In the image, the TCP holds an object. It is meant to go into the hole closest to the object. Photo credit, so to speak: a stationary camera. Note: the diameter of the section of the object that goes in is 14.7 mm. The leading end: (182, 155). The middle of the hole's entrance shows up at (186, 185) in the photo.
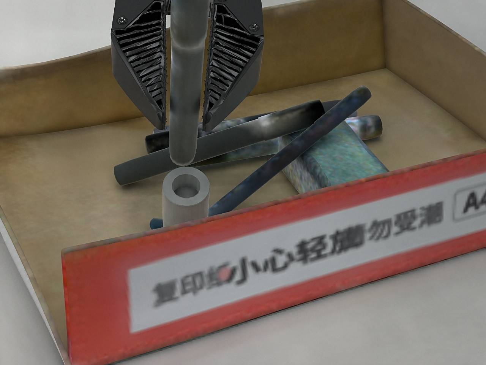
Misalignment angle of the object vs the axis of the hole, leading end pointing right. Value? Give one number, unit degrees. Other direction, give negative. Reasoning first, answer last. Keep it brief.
Leading end at (182, 155)
50 mm back along its center line: (184, 111)
If it were straight, that would be at (183, 97)
The difference has a component of 1.3 px right
At about 2.03 px/mm, that's 1.3 / 2.03 = 0.6 mm
Its tail end leans asin(0.6 / 50) = 1° that way, so its leading end points left
So: -1
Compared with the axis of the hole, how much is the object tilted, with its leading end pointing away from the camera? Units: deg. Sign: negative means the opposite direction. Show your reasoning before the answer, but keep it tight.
If it were straight, the object would be seen about 35° from end-on
It's seen about 26° from end-on
Its tail end leans 35 - 26 = 9° towards the camera, so its leading end points away from the camera
So: 9
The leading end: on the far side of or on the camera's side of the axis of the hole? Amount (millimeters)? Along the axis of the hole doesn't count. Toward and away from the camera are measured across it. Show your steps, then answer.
Leading end at (182, 155), hole at (186, 185)
Gap along the axis ≈ 19.6 mm
Pushed straight in, it lands at (181, 176)
Its miss has a component of 9.6 px away from the camera
Scale that way ≈ 1.52 px/mm
Offset = 9.6 / 1.52 = 6.3 mm
So: Far side, 6.3 mm
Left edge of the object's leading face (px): (169, 155)
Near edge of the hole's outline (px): (185, 198)
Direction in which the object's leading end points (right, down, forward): [-0.07, 0.41, 0.91]
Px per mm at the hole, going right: 1.8
